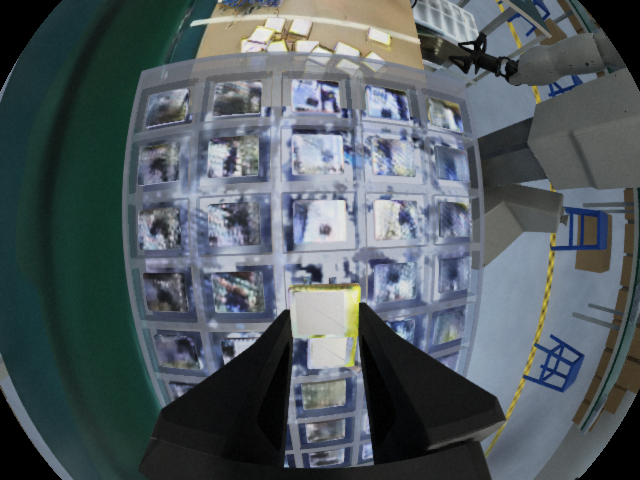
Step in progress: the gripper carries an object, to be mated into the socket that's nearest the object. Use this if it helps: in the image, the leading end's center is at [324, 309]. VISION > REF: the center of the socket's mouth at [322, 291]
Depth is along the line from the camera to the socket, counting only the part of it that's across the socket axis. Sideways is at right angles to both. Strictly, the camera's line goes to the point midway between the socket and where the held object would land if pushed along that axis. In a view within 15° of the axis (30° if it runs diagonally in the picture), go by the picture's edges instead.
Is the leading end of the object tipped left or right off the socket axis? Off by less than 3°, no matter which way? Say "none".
right

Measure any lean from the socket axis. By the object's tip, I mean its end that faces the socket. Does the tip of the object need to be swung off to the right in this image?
No.

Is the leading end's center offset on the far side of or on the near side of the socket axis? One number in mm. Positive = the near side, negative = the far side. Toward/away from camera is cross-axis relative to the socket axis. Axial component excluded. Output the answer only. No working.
3.2

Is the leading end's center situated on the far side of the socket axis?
no

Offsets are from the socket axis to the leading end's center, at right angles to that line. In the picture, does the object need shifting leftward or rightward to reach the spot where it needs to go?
It needs shifting rightward.

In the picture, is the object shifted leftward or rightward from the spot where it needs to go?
It's shifted leftward.
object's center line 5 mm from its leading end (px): [324, 314]
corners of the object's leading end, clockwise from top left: [288, 283], [359, 282], [358, 332], [292, 333]
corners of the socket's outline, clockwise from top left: [283, 264], [359, 260], [359, 315], [286, 321]
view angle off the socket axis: 18°
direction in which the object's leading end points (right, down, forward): [0.02, -0.14, 0.99]
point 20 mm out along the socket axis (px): [329, 301]
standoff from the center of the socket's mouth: 35.0 mm
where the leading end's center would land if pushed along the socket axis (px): [314, 290]
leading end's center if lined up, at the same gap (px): [334, 310]
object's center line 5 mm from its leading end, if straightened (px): [326, 313]
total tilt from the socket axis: 11°
